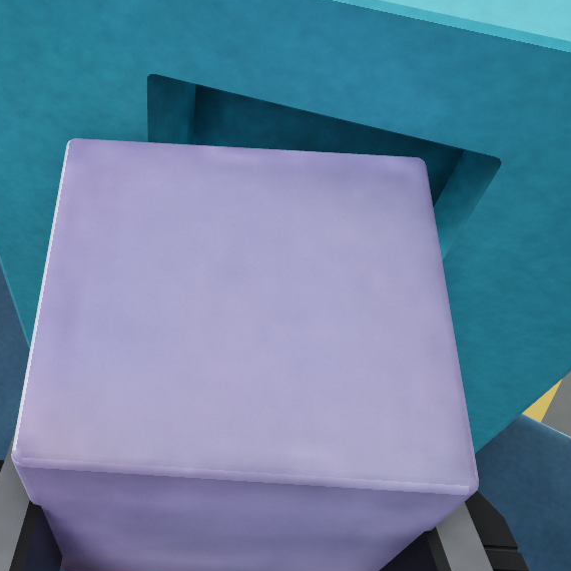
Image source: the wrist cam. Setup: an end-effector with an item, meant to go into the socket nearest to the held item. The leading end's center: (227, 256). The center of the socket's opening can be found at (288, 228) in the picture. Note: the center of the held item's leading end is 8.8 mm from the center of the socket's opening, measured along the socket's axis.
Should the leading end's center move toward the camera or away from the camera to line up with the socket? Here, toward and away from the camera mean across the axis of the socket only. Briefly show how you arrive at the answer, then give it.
Leading end at (227, 256), socket at (288, 228)
Gap along the axis ≈ 8.8 mm
Pushed straight in, it lands at (242, 217)
Its miss has a component of 4.2 px away from the camera
Scale that way ≈ 3.74 px/mm
Offset = 4.2 / 3.74 = 1.1 mm
Final answer: toward
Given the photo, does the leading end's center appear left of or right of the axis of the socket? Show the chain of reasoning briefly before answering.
Leading end at (227, 256), socket at (288, 228)
Gap along the axis ≈ 8.8 mm
Pushed straight in, it lands at (242, 217)
Its miss has a component of 47.6 px left
Scale that way ≈ 5.7 px/mm
Offset = 47.6 / 5.7 = 8.4 mm
Final answer: left
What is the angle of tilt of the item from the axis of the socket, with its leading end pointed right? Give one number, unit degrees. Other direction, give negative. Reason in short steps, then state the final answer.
Leading end at (227, 256)
50 mm back along its center line: (220, 539)
If it were straight, that would be at (127, 525)
The difference has a component of 91.5 px right
At about 7.03 px/mm, that's 91.5 / 7.03 = 13.0 mm
Its tail end leans asin(13.0 / 50) = 15° that way, so its leading end points left
Final answer: -15
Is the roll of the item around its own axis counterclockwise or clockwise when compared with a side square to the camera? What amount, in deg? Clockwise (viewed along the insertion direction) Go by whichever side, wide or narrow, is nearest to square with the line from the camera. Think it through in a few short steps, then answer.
Across its leading end, its midline runs from (82, 249) to (375, 264)
Square to the camera, that would run from (83, 256) to (378, 257)
So it's rolled about 4° clockwise
Final answer: clockwise, 4°
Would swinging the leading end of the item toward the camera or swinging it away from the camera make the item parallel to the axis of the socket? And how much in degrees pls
toward, 4°
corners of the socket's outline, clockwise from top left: (146, 71), (504, 159), (392, 342), (150, 273)
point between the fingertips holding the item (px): (221, 501)
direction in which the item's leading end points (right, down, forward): [0.07, -0.89, 0.45]
